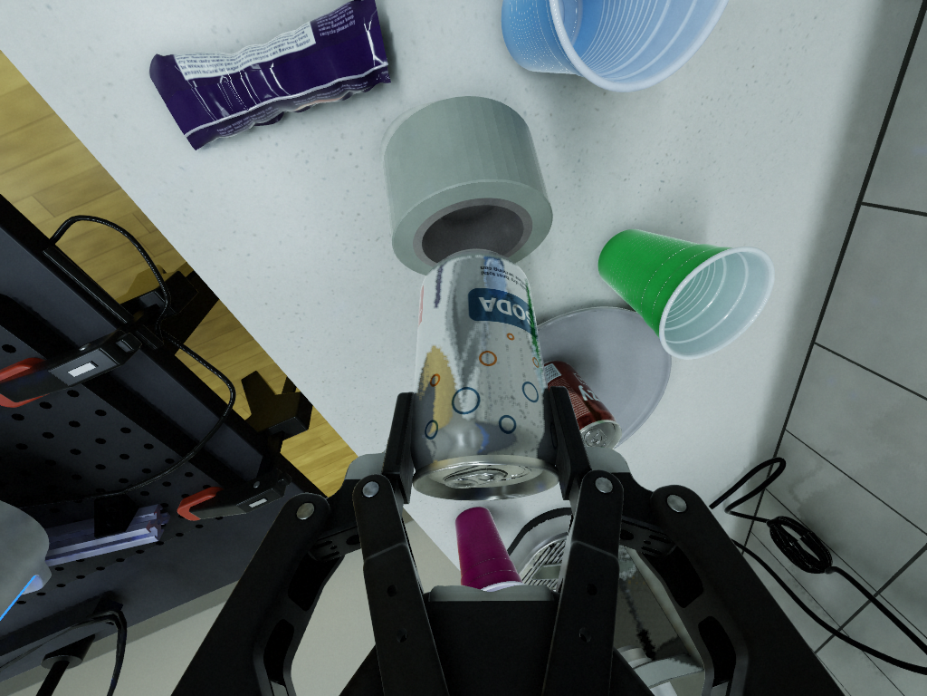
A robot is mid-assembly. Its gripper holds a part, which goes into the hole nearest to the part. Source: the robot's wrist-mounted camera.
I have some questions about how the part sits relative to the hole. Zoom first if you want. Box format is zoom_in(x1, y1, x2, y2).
zoom_in(150, 140, 650, 640)
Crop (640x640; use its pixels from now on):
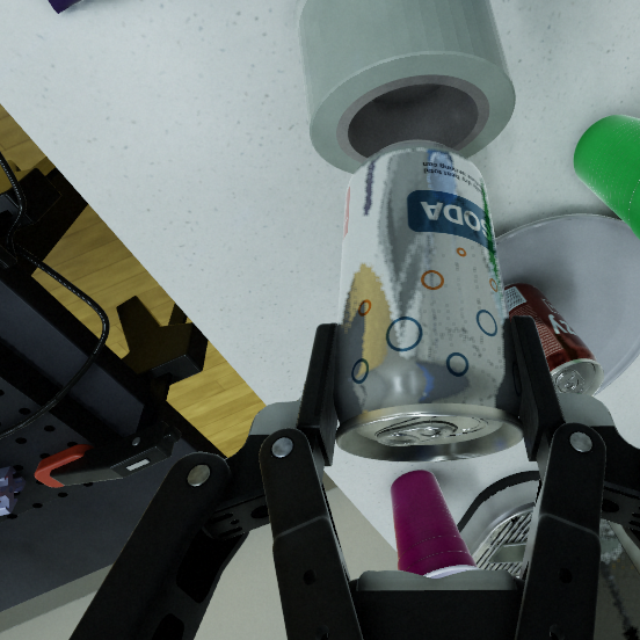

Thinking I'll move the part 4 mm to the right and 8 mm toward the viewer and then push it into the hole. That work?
No. That move goes the wrong way. Tilt the part's back end 5° to the right and 19° away from the viewer, pivoting on its leading end. Move the part 4 mm to the right and 8 mm away from the viewer. Then guide it straight in.

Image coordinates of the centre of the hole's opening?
(413, 128)

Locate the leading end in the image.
(414, 182)

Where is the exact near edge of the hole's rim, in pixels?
(405, 86)

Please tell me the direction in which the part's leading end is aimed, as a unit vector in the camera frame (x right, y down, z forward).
[-0.02, -0.82, 0.57]

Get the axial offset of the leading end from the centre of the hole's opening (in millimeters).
30

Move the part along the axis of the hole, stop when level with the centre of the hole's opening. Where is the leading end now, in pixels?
(403, 120)
